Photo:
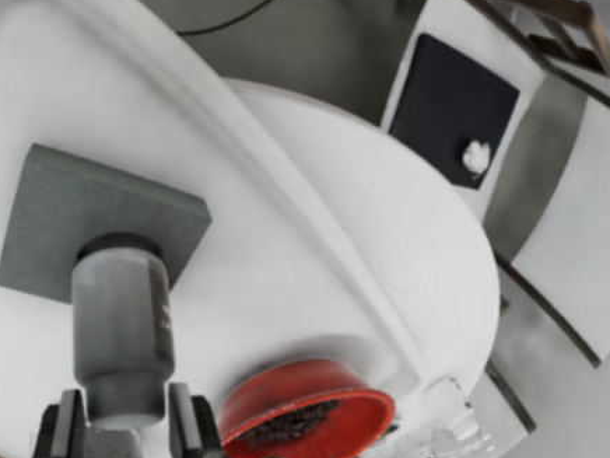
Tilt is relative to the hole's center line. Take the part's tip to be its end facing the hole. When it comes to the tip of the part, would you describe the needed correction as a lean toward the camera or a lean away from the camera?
Away

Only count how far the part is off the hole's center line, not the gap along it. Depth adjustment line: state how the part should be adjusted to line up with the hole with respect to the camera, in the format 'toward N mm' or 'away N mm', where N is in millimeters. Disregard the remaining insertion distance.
away 3 mm

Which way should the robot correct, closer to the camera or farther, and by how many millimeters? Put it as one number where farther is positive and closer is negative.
+3 mm

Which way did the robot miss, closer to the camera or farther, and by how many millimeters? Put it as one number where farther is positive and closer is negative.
-3 mm
